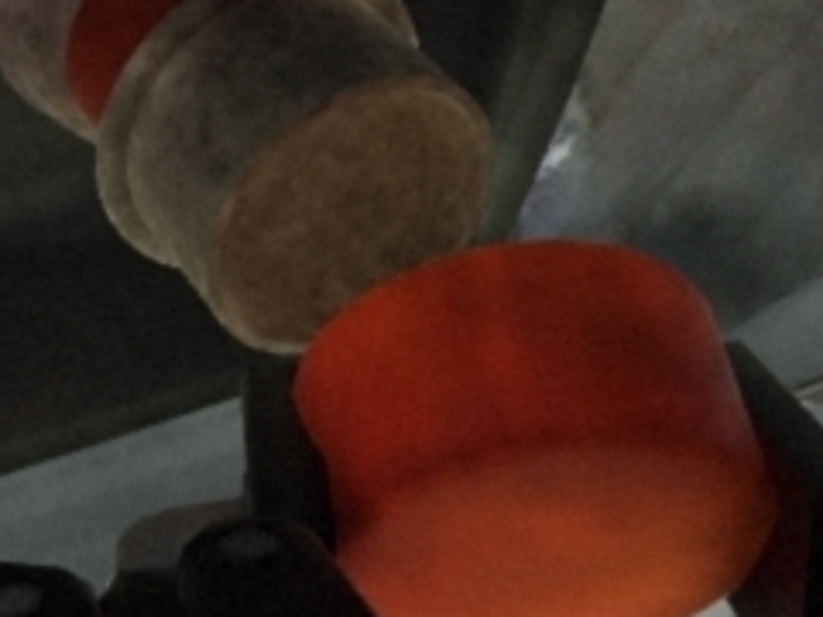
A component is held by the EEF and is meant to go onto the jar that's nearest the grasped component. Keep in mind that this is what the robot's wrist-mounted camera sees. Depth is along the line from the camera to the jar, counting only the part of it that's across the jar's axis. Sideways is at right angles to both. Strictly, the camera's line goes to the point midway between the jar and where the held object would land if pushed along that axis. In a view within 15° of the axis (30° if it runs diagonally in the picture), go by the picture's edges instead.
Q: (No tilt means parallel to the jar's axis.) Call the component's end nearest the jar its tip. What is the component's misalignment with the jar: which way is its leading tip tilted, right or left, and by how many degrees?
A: Right, 25 degrees
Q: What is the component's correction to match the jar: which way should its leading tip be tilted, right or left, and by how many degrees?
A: Left, 25 degrees
